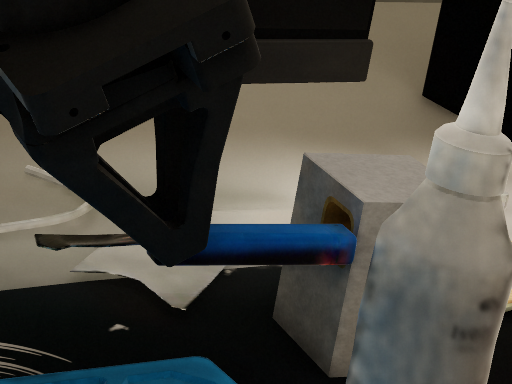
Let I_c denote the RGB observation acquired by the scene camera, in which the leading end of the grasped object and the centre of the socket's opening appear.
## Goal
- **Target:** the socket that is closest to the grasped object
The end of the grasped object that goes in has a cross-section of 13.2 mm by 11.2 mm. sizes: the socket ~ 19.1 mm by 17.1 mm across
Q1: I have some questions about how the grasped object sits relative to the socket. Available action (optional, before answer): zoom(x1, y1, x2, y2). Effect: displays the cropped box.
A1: zoom(180, 100, 420, 340)
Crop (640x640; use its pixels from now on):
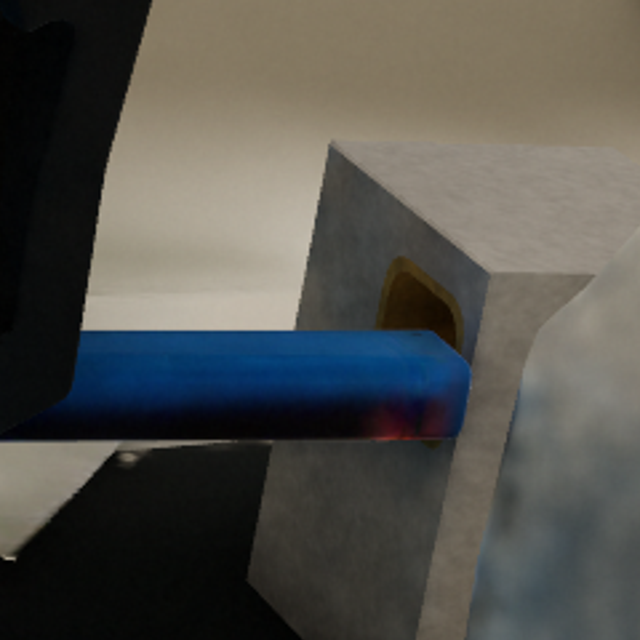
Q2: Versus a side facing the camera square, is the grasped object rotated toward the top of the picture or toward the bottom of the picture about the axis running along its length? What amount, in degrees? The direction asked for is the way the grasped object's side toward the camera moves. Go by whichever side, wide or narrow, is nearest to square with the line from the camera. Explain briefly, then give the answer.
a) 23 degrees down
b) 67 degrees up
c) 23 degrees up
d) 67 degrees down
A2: Across its leading end, its midline runs from (444, 423) to (460, 345)
Square to the camera, that would run from (452, 426) to (451, 342)
So it's rolled about 23° toward the bottom of the picture
Answer: a
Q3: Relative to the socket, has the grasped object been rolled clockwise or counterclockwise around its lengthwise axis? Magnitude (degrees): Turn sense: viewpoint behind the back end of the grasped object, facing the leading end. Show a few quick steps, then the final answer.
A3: Across its leading end, its midline runs from (444, 423) to (460, 345)
Matched to the socket, that would run from (443, 423) to (460, 345)
So it's rolled about 0°
Answer: 0 degrees
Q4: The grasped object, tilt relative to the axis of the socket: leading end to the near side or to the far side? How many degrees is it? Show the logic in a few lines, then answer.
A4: If it were straight, the grasped object would be seen about 61° from end-on
It's seen about 60° from end-on
Its back end leans 61 - 60 = 1° to the near side, so its leading end points to the far side
Answer: far side, 1 degree
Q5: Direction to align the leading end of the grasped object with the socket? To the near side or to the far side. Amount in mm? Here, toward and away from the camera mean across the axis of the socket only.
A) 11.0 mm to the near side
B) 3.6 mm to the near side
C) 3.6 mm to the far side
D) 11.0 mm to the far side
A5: D
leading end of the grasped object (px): (452, 384)
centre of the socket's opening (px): (415, 350)
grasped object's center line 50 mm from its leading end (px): (92, 385)
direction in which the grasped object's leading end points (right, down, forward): [0.89, 0.01, 0.45]
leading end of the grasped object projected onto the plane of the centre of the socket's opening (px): (457, 384)
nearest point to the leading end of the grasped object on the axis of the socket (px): (410, 350)
